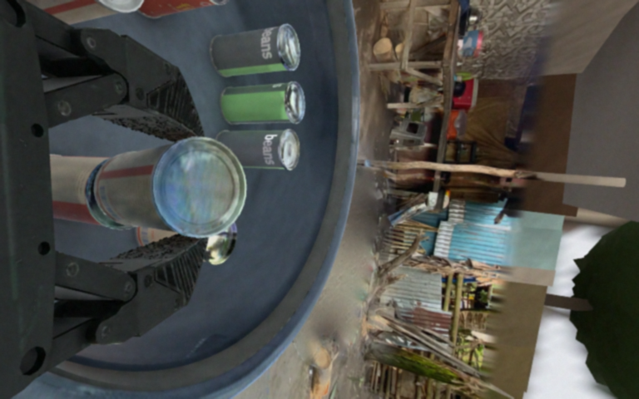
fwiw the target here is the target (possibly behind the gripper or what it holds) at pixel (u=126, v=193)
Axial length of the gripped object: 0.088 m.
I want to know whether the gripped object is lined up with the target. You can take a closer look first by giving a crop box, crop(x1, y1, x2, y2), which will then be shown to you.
crop(50, 20, 350, 320)
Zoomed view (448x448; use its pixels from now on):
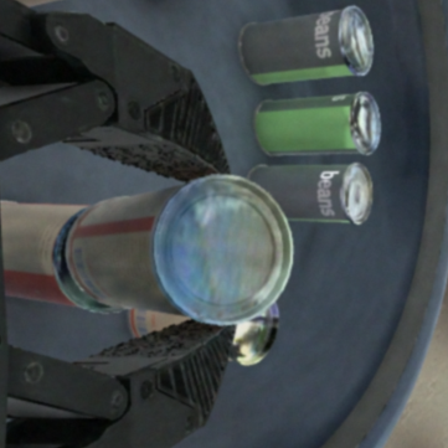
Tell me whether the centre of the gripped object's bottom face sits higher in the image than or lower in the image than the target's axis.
higher
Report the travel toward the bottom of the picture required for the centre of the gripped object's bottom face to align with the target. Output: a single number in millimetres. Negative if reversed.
+3.4
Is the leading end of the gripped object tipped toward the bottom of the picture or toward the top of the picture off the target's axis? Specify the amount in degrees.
down, 2 deg
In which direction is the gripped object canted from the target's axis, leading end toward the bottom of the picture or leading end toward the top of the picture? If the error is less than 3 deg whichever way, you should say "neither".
neither
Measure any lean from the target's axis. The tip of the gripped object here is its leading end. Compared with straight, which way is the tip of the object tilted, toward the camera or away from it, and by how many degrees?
Away from the camera, 18°
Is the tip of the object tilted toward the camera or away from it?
away
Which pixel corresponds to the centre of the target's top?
[114, 258]
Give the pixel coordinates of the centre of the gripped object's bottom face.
[130, 252]
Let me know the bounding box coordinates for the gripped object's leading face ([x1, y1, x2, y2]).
[65, 196, 185, 308]
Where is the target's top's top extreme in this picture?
[120, 203]
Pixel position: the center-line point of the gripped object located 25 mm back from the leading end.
[153, 252]
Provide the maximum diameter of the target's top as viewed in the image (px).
110 px
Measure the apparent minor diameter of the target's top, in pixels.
104 px
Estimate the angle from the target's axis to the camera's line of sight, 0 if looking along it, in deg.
36 deg
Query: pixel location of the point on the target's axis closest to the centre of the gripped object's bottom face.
[129, 260]
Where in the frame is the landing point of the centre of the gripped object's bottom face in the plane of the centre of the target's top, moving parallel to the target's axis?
[116, 251]
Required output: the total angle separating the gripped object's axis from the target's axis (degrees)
18 deg
